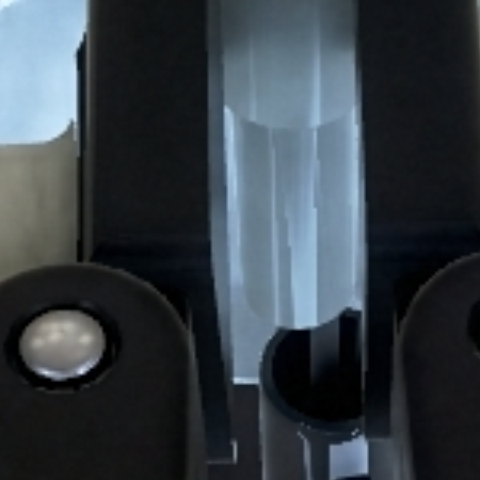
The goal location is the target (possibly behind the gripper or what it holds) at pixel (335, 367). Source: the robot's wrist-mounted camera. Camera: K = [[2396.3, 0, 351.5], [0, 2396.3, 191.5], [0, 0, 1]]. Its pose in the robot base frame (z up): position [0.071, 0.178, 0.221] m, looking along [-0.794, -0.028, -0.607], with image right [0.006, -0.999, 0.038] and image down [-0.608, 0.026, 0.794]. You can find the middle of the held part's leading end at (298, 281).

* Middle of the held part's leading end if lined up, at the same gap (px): (335, 296)

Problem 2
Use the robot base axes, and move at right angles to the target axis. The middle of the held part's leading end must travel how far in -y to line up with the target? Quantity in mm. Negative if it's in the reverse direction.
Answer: 3

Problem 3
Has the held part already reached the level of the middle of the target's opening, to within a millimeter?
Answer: No
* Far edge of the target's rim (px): (334, 314)

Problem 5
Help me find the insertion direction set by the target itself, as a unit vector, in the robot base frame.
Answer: [-1.00, 0.00, 0.00]

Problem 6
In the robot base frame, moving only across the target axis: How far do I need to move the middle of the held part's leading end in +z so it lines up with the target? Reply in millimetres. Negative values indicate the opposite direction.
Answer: 2

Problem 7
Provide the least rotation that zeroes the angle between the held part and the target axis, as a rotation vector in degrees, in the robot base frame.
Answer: [0, 0, 0]
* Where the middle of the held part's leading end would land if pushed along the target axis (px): (299, 352)

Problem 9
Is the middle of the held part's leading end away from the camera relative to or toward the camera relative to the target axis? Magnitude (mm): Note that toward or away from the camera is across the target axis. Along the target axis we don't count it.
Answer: Away, 1 mm

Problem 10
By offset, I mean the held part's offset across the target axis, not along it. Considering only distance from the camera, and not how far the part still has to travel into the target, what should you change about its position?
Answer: Move it closer to the camera
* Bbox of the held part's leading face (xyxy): [240, 235, 355, 329]

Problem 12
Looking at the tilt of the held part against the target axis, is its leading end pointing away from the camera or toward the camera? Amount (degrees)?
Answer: Away, 0.3 deg

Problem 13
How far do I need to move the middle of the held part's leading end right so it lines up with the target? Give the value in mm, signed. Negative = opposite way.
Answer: 3

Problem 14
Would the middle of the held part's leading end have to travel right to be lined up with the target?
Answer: Yes

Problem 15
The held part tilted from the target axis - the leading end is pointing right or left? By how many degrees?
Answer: Right, 0.3 deg
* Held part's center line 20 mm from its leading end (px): (293, 122)
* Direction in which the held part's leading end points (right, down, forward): [0.00, 0.60, 0.80]

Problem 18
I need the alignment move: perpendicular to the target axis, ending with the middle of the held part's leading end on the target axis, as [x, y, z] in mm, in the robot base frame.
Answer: [0.0, -2.8, 1.5]
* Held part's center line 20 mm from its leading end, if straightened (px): (295, 121)
